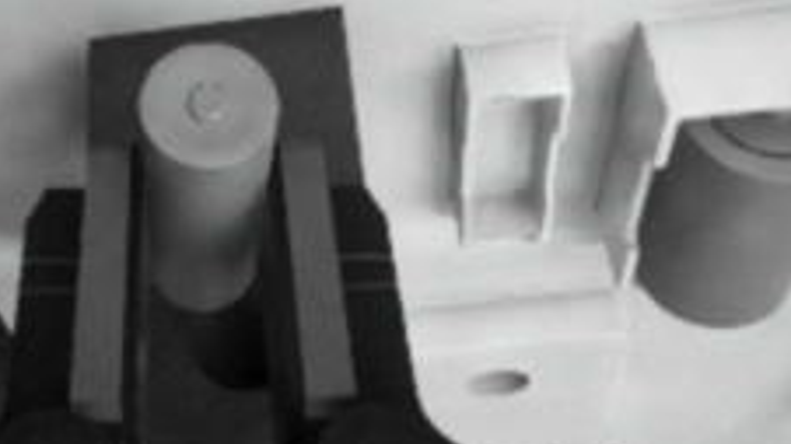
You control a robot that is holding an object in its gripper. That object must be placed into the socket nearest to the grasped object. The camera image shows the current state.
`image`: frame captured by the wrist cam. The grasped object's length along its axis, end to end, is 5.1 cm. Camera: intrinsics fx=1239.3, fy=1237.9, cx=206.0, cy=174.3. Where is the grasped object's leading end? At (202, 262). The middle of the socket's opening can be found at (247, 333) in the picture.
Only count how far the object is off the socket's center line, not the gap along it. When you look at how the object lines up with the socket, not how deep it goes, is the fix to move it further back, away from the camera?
No

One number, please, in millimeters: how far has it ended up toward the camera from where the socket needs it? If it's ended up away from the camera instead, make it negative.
-7.9 mm

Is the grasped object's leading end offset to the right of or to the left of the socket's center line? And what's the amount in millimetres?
left, 3.1 mm

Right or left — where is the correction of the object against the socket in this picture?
Right

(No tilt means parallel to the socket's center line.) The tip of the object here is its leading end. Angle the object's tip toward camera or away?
toward

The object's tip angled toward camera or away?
away

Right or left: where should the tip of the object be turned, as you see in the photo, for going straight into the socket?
right

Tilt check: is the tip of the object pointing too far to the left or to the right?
left
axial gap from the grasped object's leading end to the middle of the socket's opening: 10.1 mm
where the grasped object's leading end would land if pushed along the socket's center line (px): (213, 294)
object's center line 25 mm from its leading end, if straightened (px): (171, 169)
